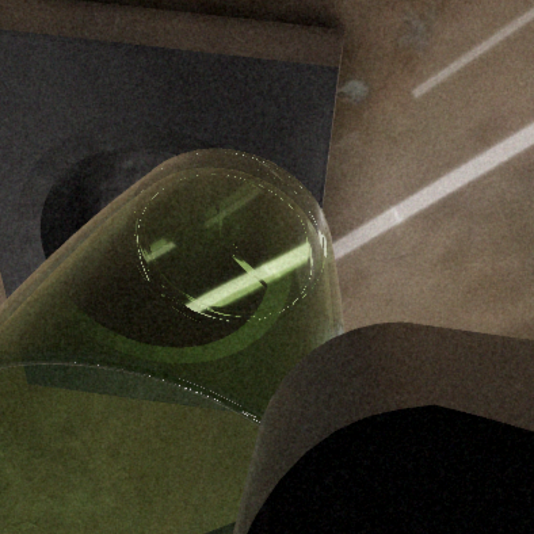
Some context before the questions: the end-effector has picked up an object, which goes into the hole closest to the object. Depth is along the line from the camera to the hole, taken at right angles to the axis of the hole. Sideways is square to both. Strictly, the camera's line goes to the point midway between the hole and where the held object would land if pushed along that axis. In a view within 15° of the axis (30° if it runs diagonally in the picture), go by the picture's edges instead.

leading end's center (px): (230, 242)
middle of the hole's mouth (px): (154, 258)
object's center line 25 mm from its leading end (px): (210, 293)
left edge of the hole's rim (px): (43, 207)
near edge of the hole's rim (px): (195, 163)
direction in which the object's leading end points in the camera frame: [0.13, -0.62, 0.77]
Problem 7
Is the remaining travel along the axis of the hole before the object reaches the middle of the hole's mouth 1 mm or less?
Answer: no
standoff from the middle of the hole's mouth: 11.7 mm
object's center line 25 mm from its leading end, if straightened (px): (212, 289)
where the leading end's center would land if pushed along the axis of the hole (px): (237, 224)
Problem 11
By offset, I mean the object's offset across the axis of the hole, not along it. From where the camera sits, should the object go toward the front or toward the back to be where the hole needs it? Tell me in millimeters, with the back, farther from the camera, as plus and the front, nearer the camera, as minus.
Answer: +26.1 mm
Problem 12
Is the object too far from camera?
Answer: No
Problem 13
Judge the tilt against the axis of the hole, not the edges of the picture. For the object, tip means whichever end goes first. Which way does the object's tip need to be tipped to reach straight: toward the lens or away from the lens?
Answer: Away from the lens, by 3.4°.
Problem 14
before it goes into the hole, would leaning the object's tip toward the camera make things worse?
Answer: yes
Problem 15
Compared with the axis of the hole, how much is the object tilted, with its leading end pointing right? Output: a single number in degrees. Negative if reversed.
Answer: 0.1
